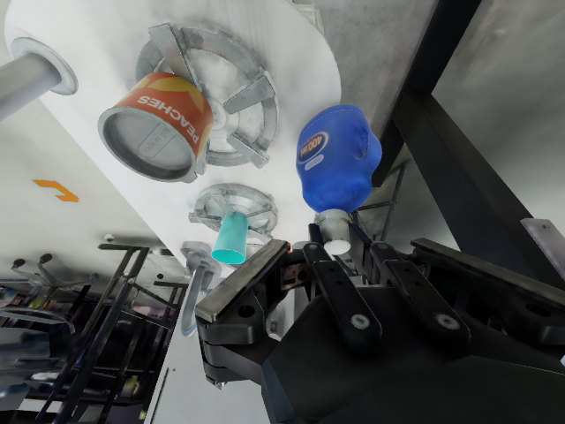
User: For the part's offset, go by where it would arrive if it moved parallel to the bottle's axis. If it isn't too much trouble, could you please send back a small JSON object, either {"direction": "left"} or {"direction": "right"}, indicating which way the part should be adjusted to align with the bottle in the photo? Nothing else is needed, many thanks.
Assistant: {"direction": "right"}
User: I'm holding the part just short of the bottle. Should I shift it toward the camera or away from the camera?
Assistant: I should shift it toward the camera.
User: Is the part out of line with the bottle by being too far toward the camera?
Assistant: No
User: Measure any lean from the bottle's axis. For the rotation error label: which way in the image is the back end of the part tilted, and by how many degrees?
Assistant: Right, 2.9°
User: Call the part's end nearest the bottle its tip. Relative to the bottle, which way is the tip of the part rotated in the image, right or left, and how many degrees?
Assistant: Left, 2.9 degrees
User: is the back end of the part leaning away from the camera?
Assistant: no
